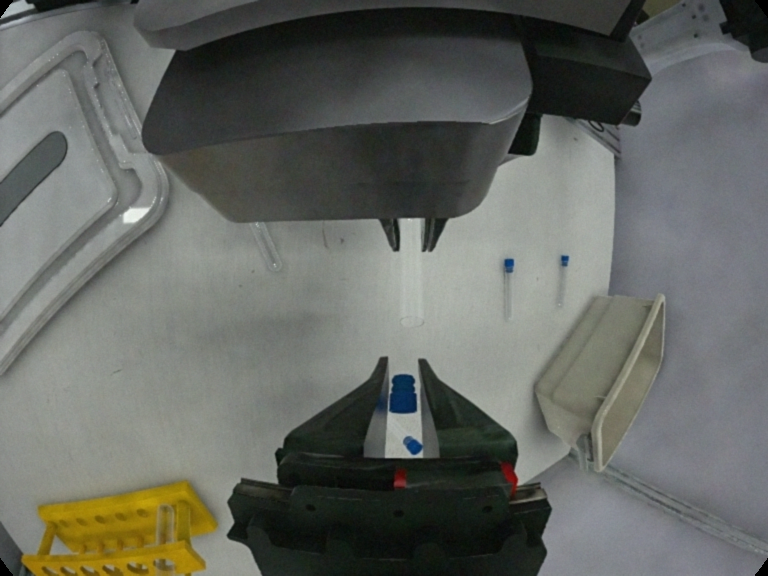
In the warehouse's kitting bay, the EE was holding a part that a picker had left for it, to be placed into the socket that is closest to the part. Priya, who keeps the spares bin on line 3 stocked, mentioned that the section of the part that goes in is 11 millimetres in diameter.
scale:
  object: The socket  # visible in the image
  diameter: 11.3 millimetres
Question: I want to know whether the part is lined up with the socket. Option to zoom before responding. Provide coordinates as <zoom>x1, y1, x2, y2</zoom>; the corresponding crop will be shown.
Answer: <zoom>310, 270, 470, 430</zoom>
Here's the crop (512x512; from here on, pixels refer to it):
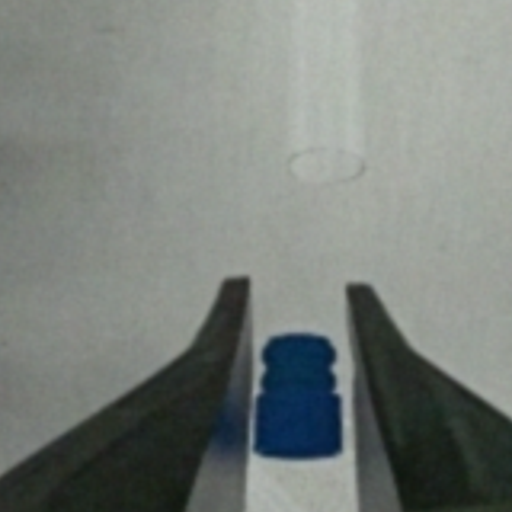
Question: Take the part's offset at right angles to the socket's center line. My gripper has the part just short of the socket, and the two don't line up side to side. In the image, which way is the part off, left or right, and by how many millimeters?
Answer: Left, 4 mm
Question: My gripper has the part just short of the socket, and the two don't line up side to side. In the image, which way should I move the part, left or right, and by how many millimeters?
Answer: Right, 4 mm
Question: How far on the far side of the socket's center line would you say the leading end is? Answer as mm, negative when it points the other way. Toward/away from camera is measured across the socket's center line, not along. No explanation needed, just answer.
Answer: 4
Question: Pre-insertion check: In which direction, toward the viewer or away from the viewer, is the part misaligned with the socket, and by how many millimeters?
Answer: Away from the viewer, 4 mm
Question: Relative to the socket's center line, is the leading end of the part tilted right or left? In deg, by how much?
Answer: 0°
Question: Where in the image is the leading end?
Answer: (298, 341)
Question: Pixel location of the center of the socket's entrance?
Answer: (326, 167)
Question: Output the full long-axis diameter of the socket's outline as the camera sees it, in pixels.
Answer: 74 px
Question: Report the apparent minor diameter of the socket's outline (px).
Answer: 33 px
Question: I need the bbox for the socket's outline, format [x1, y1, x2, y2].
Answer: [289, 150, 363, 183]
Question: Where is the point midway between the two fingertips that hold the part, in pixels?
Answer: (297, 370)
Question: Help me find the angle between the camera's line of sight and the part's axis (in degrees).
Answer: 75°
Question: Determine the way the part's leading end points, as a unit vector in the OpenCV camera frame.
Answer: [0.03, -0.86, 0.51]
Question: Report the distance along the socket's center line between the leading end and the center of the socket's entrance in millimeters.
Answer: 26 mm
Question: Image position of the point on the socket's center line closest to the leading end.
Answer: (326, 332)
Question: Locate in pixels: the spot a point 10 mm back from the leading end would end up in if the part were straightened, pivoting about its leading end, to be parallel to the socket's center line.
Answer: (297, 407)
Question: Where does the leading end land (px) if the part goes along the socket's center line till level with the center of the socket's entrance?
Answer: (300, 179)
